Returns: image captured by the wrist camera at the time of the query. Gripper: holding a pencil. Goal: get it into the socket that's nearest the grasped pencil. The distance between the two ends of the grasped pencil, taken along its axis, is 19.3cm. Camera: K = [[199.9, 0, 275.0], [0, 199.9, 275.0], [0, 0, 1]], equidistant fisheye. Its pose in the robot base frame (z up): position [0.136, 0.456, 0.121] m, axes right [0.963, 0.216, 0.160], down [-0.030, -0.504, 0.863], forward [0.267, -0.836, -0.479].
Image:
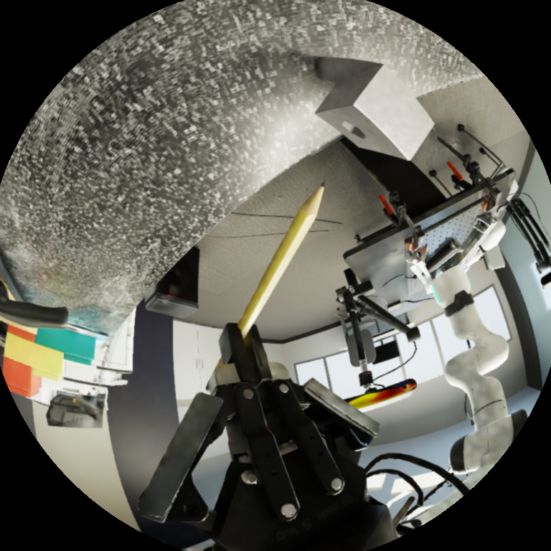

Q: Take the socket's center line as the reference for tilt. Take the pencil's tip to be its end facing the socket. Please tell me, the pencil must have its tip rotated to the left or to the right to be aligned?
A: To the right.
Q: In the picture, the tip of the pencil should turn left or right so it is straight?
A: right
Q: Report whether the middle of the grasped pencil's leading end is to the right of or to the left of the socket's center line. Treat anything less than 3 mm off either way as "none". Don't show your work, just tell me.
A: none
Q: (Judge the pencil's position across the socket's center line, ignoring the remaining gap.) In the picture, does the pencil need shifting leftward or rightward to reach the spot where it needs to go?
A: It needs shifting leftward.
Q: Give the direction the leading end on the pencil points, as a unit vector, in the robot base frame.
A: [0.31, 0.88, -0.36]
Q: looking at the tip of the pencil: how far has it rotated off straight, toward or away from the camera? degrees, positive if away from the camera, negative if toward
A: +1.9°
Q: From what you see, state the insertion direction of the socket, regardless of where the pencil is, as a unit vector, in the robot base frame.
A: [0.37, 0.89, -0.29]
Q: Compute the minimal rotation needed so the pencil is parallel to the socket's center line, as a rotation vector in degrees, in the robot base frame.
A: [4, -2, -3]
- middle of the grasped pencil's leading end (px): [325, 180]
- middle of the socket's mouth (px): [354, 130]
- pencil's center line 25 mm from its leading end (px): [296, 231]
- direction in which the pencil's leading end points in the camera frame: [0.43, -0.76, -0.48]
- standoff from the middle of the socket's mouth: 24.4 mm
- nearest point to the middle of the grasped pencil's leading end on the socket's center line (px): [321, 177]
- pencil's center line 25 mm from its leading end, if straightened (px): [293, 228]
